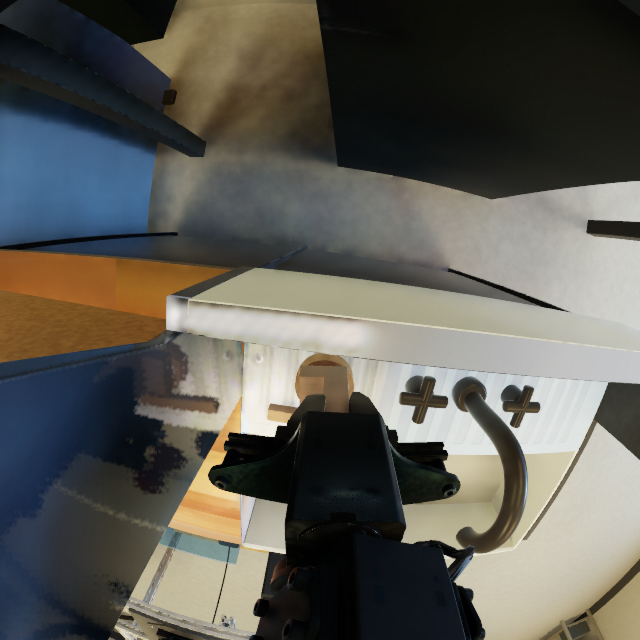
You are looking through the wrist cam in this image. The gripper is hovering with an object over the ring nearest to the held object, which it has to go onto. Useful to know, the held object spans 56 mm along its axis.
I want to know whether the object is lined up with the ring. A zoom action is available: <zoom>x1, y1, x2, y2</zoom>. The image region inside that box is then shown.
<zoom>260, 330, 370, 440</zoom>
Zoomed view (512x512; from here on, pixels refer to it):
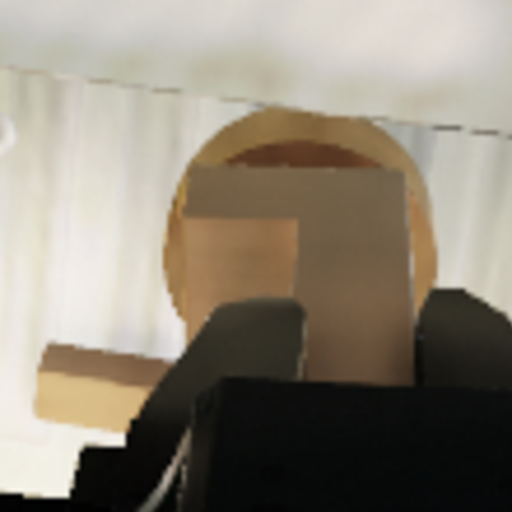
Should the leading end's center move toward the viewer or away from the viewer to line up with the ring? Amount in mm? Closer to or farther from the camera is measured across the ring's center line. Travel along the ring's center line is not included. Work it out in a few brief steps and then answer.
Leading end at (297, 252), ring at (300, 267)
Gap along the axis ≈ 2.2 mm
Pushed straight on, it lands at (297, 245)
Its miss has a component of 21.4 px toward the viewer
Scale that way ≈ 6.19 px/mm
Offset = 21.4 / 6.19 = 3.5 mm
=> 3.5 mm away
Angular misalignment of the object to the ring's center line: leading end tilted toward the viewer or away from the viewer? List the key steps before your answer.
If it were straight, the object would be seen about 27° from end-on
It's seen about 32° from end-on
Its tail end leans 32 - 27 = 5° away from the viewer, so its leading end points toward the viewer
=> Toward
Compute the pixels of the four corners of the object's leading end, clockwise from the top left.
(191, 162), (406, 167), (396, 336), (194, 330)
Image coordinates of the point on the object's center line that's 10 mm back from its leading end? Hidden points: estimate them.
(294, 290)
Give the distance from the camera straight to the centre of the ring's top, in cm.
21.7 cm
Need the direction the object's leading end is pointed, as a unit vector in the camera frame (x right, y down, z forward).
[0.04, -0.34, 0.94]
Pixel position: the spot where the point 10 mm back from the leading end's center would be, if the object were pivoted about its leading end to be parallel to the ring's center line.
(295, 285)
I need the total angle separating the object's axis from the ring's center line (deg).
5
